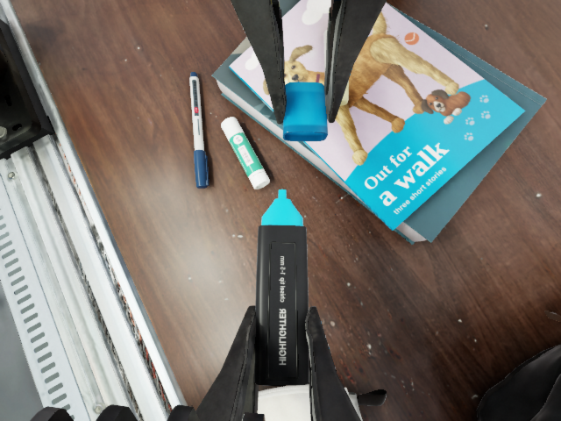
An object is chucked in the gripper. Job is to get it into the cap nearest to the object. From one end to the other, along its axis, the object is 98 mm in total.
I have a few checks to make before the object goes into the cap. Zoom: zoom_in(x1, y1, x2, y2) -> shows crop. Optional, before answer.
zoom_in(210, 80, 380, 250)
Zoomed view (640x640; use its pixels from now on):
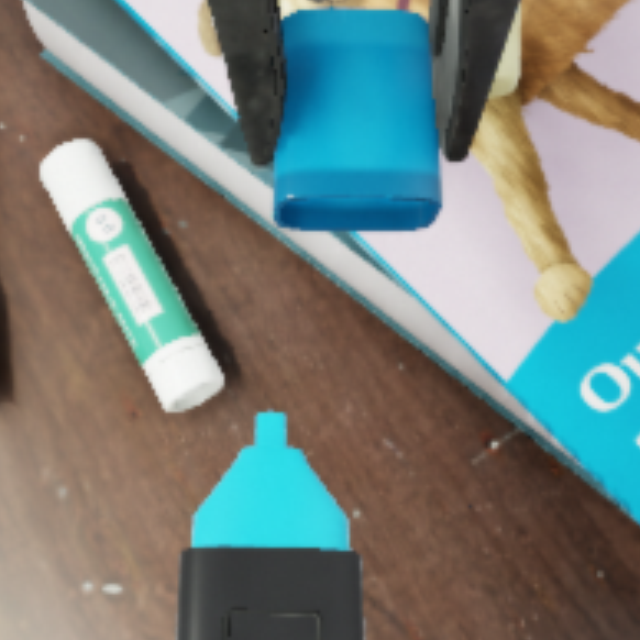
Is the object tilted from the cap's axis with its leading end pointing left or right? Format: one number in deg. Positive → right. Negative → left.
-0.1
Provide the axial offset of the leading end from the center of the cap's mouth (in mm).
31.4 mm
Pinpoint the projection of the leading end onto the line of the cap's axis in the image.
(360,405)
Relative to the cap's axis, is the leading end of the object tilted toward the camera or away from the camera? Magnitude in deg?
away, 15.6°
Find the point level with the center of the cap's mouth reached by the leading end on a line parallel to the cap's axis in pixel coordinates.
(269,224)
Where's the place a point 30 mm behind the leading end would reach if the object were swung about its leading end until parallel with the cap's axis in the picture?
(272,600)
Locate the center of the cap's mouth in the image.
(356,214)
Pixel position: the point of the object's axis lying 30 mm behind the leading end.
(270,591)
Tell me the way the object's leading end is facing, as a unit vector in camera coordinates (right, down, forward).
[0.01, -0.92, 0.40]
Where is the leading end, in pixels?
(270,411)
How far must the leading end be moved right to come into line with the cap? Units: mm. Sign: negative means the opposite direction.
14.2
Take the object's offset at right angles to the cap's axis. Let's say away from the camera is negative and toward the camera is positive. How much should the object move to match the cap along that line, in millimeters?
+2.8 mm
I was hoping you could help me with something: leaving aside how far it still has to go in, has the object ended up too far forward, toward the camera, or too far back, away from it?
back
